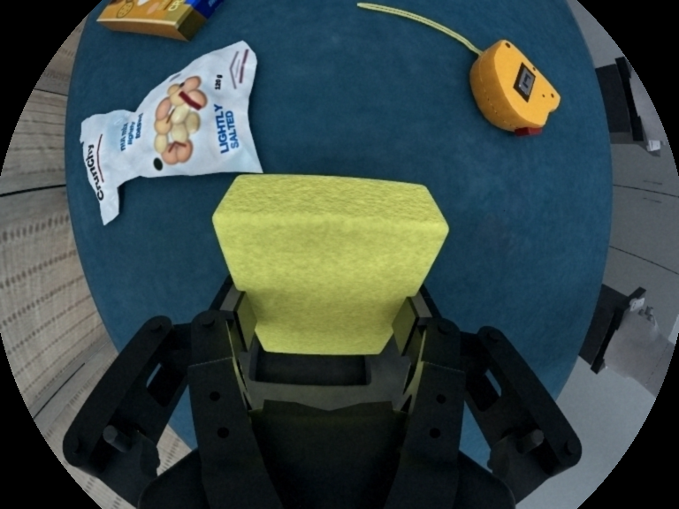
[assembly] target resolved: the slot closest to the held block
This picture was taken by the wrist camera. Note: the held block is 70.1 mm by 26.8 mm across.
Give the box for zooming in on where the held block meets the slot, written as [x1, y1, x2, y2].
[150, 159, 500, 509]
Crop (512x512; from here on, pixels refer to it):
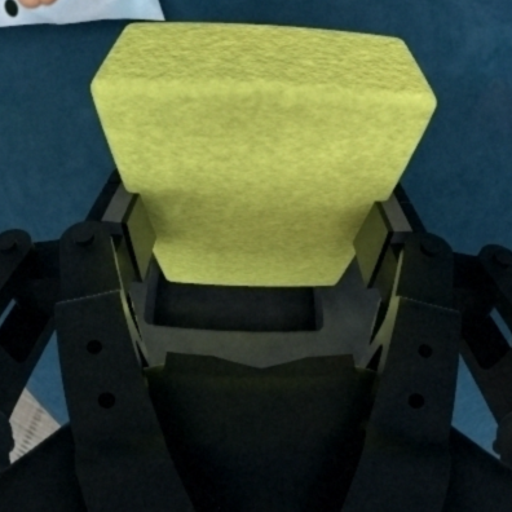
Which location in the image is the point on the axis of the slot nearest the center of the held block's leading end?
x=233, y=291
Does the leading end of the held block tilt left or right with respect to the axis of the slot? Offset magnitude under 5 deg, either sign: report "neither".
neither
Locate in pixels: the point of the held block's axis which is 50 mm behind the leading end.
x=257, y=188
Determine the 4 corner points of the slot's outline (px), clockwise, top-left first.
x=151, y=257, x=318, y=263, x=324, y=330, x=142, y=323
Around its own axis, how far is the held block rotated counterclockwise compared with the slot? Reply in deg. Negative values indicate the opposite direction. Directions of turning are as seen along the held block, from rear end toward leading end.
0
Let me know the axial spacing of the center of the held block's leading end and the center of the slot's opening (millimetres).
6.7 mm
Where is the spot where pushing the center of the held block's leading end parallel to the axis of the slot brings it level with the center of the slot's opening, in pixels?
x=251, y=264
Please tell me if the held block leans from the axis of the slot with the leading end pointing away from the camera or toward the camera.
Toward
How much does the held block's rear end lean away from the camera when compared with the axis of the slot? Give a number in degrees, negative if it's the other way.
2
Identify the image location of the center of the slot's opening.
x=233, y=295
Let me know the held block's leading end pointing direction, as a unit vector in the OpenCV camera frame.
[-0.09, 0.69, 0.71]
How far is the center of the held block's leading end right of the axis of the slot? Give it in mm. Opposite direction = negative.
7.4
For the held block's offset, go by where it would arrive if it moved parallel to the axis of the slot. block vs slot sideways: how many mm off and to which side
7.4 mm, right
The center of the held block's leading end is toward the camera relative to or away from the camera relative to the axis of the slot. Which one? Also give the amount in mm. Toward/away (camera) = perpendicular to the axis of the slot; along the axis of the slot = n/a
Away, 14.9 mm
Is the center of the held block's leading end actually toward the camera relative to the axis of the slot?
No
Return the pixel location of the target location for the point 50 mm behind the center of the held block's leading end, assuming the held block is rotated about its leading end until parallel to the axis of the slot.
x=257, y=194
